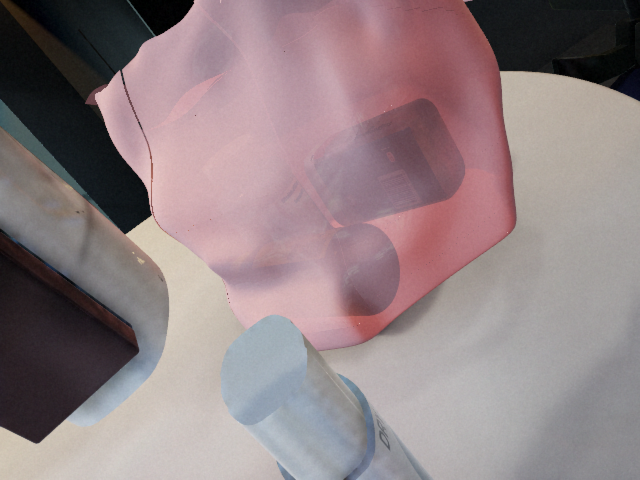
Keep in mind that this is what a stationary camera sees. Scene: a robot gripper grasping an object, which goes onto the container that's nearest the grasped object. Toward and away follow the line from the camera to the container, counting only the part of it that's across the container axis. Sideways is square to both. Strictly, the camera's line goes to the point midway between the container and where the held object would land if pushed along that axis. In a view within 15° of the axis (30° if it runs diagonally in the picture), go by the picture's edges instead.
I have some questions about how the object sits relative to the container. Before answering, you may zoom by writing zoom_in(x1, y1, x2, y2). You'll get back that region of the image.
zoom_in(0, 90, 390, 480)
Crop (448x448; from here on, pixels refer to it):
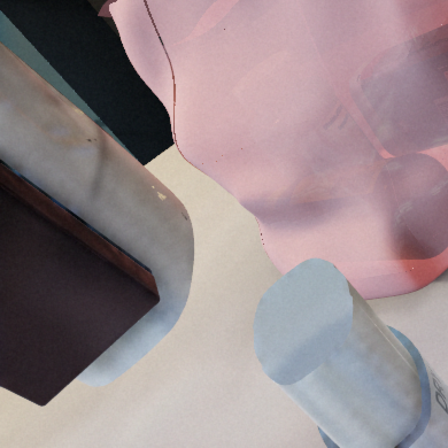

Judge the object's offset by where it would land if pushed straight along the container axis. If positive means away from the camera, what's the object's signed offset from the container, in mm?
-10.2 mm

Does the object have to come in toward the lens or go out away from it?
out

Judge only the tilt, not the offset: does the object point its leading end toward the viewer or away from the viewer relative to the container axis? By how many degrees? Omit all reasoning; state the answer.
12° away

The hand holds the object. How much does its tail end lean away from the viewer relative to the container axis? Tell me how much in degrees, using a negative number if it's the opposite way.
-12

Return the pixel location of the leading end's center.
[125, 272]

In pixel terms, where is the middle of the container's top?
[299, 313]

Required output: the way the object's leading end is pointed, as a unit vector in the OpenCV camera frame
[0.52, 0.62, 0.58]

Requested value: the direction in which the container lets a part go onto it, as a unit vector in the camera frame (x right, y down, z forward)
[0.56, 0.73, 0.39]

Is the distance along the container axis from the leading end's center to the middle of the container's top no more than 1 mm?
No

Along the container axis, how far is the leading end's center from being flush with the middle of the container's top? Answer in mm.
35.6 mm

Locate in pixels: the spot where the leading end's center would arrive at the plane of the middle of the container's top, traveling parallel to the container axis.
[254, 396]
